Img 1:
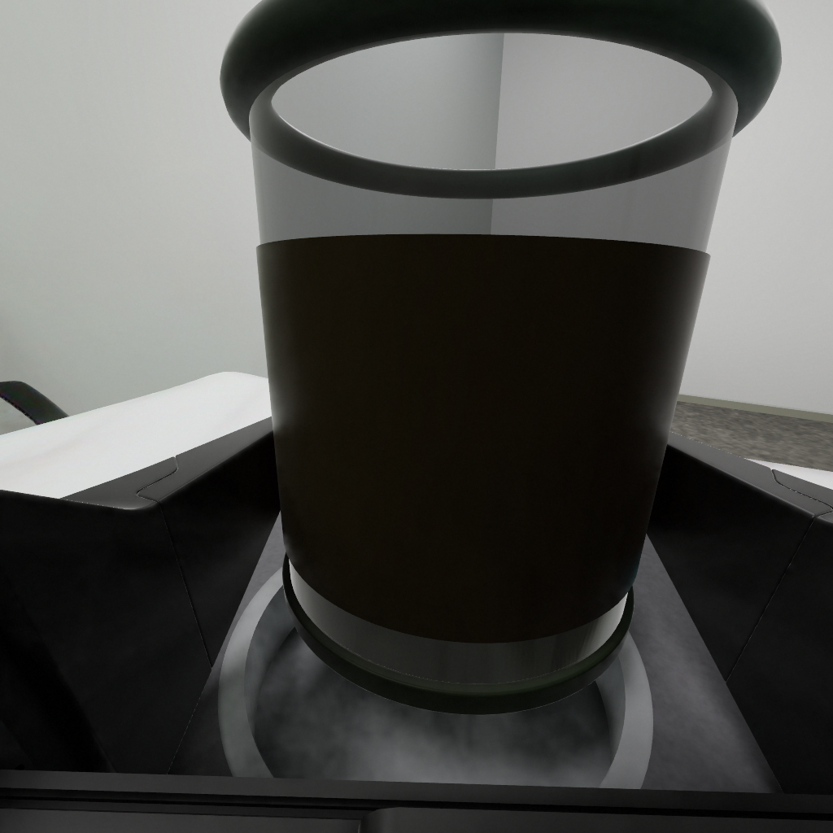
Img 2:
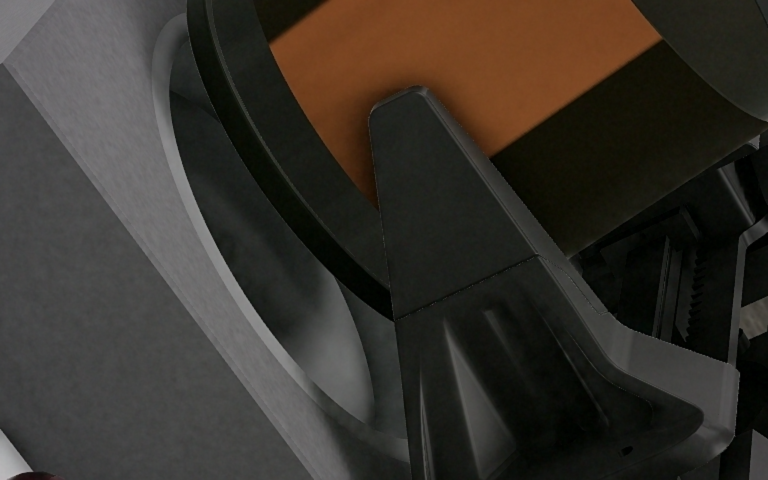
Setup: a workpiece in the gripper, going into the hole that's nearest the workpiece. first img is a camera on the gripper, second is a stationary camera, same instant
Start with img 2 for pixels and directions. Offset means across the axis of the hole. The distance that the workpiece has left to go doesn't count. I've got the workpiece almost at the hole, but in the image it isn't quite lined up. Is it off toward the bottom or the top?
top
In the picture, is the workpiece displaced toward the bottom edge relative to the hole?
No
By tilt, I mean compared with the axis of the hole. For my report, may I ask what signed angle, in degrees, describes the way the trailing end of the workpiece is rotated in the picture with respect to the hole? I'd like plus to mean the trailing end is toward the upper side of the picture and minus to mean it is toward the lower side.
+4°
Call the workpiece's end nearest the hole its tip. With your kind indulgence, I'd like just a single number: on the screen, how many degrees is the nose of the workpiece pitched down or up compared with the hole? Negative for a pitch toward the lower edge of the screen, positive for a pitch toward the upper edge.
-4°
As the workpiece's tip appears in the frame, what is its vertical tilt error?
Tip tilted down
